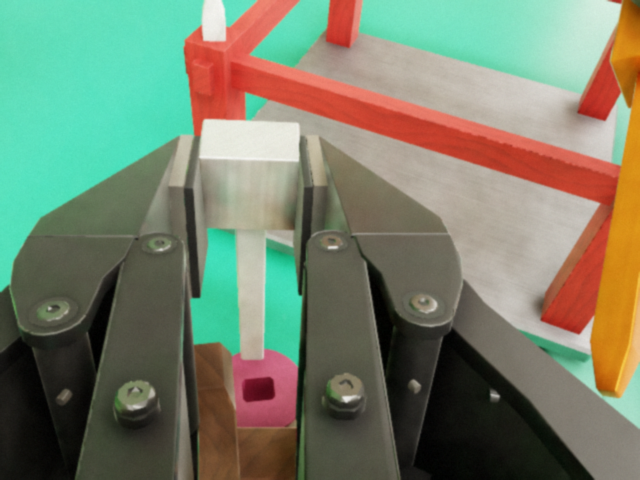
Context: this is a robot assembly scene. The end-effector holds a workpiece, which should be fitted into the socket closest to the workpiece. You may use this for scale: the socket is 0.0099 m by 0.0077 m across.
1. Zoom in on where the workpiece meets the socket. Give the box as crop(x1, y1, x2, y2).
crop(210, 300, 330, 420)
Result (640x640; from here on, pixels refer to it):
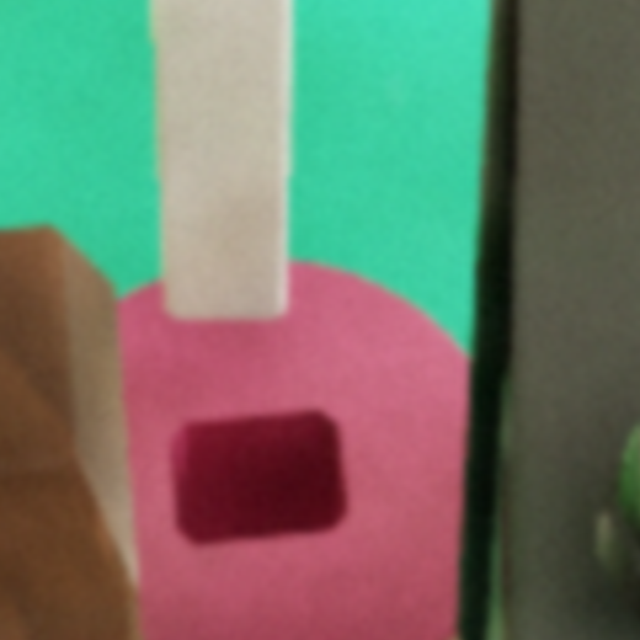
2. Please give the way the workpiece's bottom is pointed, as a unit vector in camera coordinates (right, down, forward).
[-0.08, 0.66, 0.75]
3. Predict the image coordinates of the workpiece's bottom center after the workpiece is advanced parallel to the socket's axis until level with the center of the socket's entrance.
(226, 350)
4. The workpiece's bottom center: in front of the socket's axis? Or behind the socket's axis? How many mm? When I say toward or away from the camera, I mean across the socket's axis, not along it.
behind, 8 mm
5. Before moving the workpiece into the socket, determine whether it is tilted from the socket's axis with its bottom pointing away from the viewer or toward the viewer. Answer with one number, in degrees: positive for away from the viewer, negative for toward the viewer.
0
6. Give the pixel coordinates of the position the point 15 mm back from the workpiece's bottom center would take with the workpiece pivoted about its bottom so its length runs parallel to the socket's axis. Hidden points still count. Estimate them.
(224, 160)
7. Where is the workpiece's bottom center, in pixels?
(225, 301)
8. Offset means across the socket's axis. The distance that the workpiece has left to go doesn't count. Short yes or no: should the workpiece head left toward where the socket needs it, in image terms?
No
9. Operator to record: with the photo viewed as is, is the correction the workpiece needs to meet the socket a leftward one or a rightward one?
Rightward
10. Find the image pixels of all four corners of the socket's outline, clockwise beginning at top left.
(168, 424), (336, 408), (350, 529), (177, 547)
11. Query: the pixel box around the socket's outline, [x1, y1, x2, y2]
[168, 408, 350, 547]
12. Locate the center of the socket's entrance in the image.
(258, 476)
